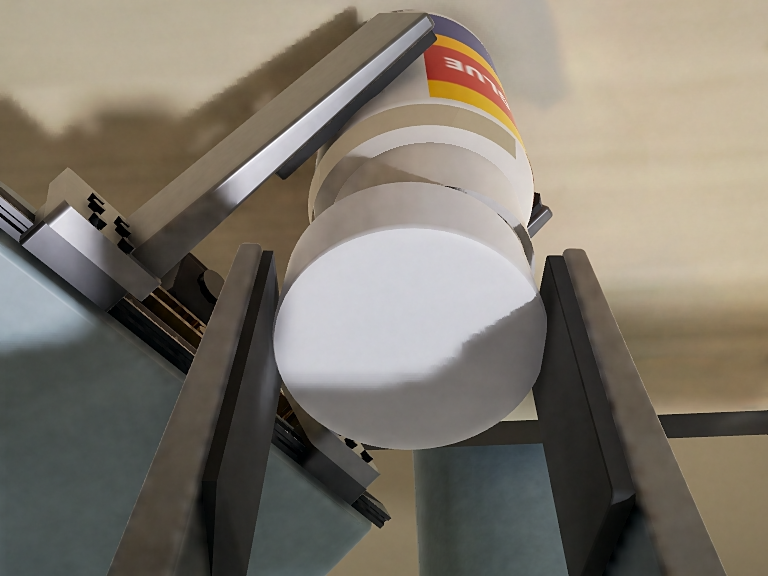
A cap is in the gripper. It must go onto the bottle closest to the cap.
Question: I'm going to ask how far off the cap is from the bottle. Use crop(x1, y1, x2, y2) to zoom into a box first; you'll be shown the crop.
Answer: crop(140, 70, 590, 520)
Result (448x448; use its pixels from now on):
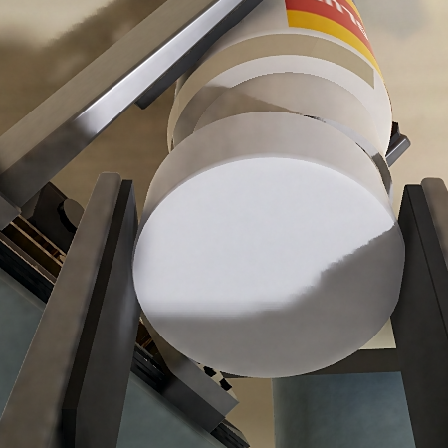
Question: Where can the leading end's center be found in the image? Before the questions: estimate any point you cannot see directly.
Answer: (266, 225)
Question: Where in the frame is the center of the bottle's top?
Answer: (288, 206)
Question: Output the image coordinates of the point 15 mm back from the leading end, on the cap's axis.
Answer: (268, 265)
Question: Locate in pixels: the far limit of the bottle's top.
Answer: (292, 281)
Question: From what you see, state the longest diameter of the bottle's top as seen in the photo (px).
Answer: 210 px
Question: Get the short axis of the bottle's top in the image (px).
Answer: 165 px
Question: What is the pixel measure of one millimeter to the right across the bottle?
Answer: 4.5
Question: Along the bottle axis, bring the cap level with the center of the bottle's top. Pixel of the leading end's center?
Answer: (265, 206)
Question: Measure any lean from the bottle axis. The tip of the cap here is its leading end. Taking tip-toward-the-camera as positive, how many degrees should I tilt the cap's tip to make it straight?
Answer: 8 degrees
